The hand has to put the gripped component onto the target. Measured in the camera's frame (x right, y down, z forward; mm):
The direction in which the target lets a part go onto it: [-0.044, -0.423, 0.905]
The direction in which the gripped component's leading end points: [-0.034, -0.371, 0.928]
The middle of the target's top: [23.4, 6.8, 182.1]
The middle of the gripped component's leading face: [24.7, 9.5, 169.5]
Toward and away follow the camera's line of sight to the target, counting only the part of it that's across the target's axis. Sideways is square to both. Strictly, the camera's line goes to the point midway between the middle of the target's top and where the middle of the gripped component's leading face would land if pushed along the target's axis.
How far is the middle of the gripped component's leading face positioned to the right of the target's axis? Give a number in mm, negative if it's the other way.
2
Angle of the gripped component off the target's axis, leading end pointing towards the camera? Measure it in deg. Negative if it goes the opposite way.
-3
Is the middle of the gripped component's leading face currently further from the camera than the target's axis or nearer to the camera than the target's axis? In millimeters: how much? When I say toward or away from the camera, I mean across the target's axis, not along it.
2 mm nearer
